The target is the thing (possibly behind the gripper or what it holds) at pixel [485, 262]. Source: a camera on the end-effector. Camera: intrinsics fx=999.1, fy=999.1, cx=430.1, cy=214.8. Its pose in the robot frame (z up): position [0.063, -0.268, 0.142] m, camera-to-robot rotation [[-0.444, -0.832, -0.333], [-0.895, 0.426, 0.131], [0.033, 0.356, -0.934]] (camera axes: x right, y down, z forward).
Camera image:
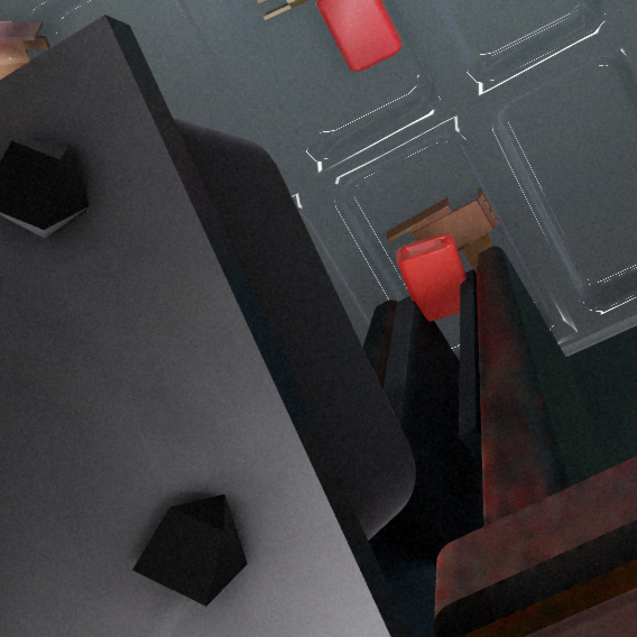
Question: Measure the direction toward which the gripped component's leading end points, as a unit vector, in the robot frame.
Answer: [0.18, -0.03, -0.98]

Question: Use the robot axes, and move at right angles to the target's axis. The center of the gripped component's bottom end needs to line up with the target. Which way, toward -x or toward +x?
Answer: -x

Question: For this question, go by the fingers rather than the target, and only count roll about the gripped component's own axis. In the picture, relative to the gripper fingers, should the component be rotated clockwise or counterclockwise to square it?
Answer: It should be rotated counterclockwise.

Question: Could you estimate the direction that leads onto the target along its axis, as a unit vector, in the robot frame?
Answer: [0.00, 0.00, -1.00]

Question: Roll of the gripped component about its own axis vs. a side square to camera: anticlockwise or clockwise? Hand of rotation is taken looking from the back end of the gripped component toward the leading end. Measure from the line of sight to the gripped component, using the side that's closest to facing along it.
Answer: anticlockwise

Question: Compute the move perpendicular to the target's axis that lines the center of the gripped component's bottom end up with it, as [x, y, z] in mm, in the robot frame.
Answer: [-6.7, -5.7, 0.0]

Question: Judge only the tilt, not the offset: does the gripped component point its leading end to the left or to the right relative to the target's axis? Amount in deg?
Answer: 2° left

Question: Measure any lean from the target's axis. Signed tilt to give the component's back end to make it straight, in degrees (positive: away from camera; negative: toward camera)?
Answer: -10°

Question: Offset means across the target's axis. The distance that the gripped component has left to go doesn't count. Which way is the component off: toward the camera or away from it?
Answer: Toward the camera, 4.6 mm.

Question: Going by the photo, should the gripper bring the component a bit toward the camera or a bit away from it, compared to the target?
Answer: A bit away from the camera, 4.6 mm.

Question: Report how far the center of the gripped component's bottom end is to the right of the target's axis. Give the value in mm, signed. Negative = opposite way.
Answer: -7.5

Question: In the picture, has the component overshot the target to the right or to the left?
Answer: It has overshot to the left.
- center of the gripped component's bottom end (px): [434, 269]
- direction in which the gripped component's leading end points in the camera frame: [-0.09, -0.51, 0.85]
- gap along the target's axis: 10.2 mm
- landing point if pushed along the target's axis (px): [431, 241]
